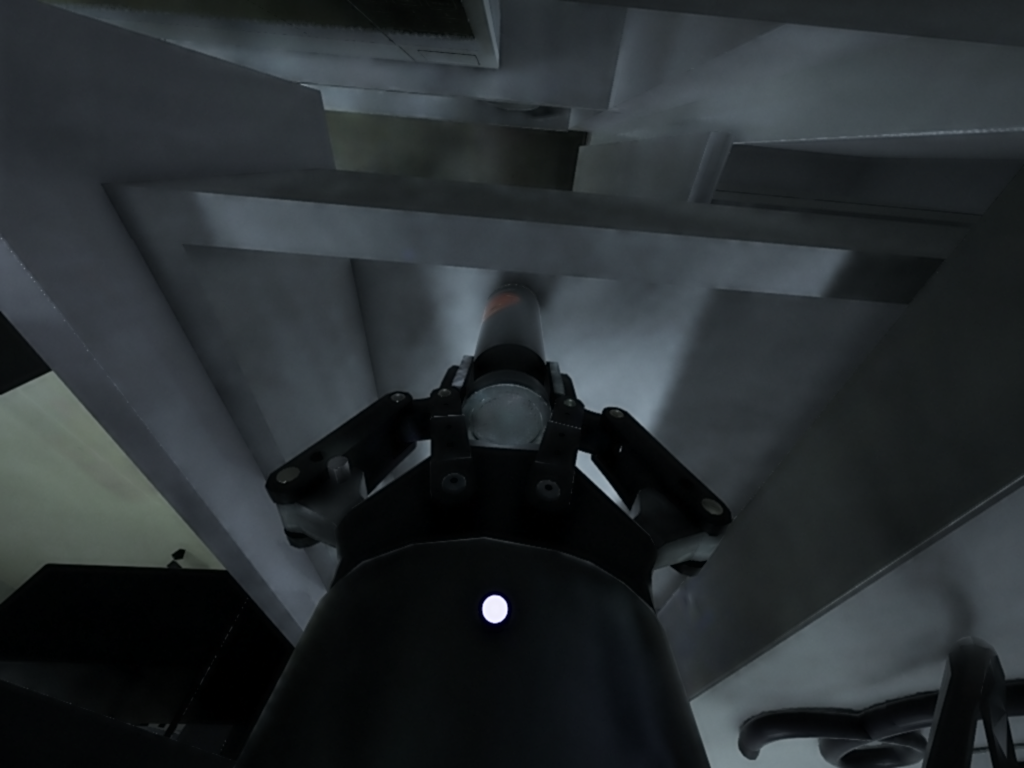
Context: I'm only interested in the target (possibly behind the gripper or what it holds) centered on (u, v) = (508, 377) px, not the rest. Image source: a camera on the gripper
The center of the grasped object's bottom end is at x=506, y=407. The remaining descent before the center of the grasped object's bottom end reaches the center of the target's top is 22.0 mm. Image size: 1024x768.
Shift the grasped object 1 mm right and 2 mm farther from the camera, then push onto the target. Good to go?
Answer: Not yet. That move goes the wrong way. Swing the grasped object's rear end 4° farther from the camera, pivoting on its leading end. Shift the grasped object 1 mm right and 2 mm closer to the camera. Then push it straight on.
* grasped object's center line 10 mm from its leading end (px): x=506, y=420
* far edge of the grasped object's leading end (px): x=505, y=440
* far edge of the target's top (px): x=507, y=407
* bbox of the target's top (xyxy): [470, 343, 547, 407]
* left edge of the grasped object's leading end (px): x=463, y=405
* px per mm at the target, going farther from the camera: 1.6
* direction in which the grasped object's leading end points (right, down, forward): [0.01, -0.52, 0.85]
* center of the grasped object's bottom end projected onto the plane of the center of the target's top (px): x=507, y=380
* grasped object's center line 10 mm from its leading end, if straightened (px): x=506, y=421
